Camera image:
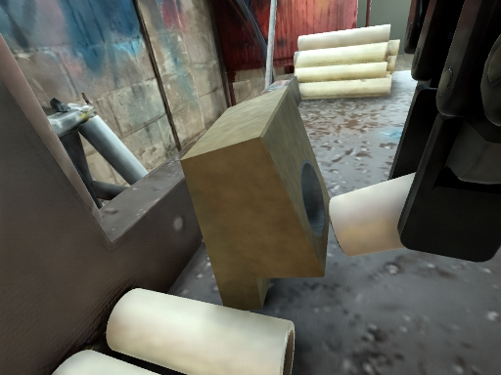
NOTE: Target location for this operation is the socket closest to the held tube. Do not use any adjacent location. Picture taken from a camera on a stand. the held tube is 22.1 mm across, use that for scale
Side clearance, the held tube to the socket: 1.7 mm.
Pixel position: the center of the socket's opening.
[314, 197]
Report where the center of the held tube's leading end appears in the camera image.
[341, 226]
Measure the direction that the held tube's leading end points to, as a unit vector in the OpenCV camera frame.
[-0.79, 0.31, 0.53]
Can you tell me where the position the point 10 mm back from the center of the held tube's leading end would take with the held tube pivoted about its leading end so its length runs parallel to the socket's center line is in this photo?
[370, 223]
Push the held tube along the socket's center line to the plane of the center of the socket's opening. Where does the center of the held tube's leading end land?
[324, 228]
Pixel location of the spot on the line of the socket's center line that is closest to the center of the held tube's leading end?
[331, 194]
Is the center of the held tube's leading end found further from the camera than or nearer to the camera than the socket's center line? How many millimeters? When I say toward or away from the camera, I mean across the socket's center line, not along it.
further, 7.3 mm
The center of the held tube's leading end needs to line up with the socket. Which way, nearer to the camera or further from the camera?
nearer
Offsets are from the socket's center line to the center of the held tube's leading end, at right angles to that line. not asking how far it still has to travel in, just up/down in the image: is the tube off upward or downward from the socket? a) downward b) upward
a
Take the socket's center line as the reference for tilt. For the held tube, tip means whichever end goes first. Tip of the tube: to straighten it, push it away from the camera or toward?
Toward
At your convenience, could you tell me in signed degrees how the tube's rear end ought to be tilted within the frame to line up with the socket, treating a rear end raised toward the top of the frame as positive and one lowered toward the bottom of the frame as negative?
-7°
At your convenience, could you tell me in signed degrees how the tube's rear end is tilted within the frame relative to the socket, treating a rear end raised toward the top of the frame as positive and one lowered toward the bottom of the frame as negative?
+7°
